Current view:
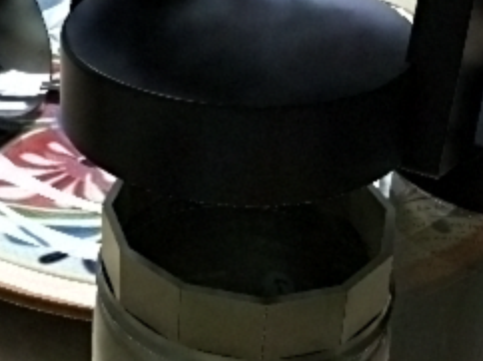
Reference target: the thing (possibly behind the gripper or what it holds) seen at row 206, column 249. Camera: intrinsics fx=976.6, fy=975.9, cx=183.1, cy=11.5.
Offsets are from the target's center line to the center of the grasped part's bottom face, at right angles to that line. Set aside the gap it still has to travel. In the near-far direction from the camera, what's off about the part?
It's too near the camera.
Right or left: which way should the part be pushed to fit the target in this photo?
It should be pushed to the right.
